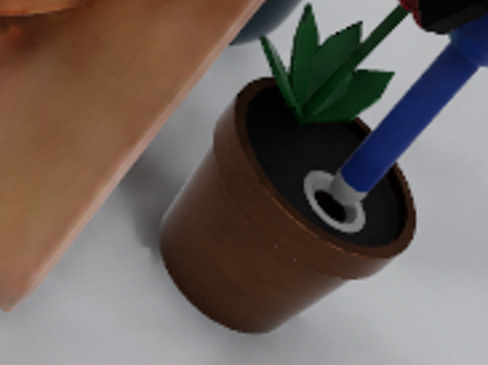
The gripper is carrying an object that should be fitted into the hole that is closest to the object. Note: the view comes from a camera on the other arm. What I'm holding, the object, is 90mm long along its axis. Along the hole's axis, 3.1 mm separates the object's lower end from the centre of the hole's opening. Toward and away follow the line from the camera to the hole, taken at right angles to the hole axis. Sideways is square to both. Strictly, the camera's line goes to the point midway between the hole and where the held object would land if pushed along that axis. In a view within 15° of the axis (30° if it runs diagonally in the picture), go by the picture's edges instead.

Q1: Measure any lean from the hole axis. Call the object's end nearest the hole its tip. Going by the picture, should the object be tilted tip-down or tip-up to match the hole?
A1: tip-up

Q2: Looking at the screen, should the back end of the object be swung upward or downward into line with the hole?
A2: downward
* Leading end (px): (341, 195)
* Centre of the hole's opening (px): (334, 201)
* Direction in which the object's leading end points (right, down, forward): [-0.58, 0.64, 0.50]
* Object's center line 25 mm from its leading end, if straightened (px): (397, 141)
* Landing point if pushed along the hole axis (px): (334, 201)
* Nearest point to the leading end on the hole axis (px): (341, 195)
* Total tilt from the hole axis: 5°
